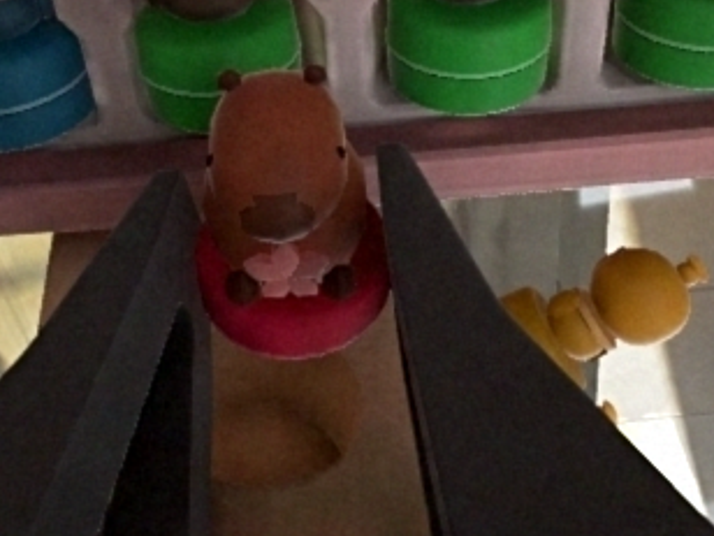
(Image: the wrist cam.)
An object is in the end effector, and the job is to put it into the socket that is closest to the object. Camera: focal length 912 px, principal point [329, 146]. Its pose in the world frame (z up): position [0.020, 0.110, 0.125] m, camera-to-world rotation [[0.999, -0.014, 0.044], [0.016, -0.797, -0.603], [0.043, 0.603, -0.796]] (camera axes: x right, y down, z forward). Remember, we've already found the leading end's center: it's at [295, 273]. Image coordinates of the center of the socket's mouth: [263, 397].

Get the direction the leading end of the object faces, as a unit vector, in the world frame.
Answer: [0.07, -0.98, -0.18]

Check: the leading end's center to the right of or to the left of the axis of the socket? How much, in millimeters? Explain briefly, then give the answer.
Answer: Leading end at [295, 273], socket at [263, 397]
Gap along the axis ≈ 23.0 mm
Pushed straight in, it lands at [282, 397]
Its miss has a component of 18.8 px right
Scale that way ≈ 7.54 px/mm
Offset = 18.8 / 7.54 = 2.5 mm
=> Right, 2.5 mm

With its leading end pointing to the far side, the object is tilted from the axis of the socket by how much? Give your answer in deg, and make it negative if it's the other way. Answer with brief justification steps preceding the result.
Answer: If it were straight, the object would be seen about 45° from end-on
It's seen about 35° from end-on
Its back end leans 45 - 35 = 10° to the near side, so its leading end points to the far side
=> +10

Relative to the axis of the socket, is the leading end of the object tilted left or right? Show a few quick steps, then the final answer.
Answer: Leading end at [295, 273]
30 mm back along its center line: [271, 90]
If it were straight, that would be at [318, 55]
The difference has a component of 42.9 px left
At about 10.45 px/mm, that's 42.9 / 10.45 = 4.1 mm
Its back end leans asin(4.1 / 30) = 8° that way, so its leading end points right
=> Right

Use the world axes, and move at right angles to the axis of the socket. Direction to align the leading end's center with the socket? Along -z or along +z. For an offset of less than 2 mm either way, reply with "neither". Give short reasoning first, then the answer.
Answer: Move right ≈ -2.5 mm, along [0.99, -0.08, 0.07]
Move to the far side ≈ -0.3 mm, along [0.07, -0.01, -1.00]
z: -2.5 × 0.07 + -0.3 × -1.0 = 0.1 mm
=> neither

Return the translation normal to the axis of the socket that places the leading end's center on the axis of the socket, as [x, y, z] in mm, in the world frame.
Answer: [-2.5, 0.2, 0.2]
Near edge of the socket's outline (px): [253, 488]
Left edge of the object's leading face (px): [199, 272]
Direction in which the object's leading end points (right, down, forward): [0.05, 0.67, 0.74]
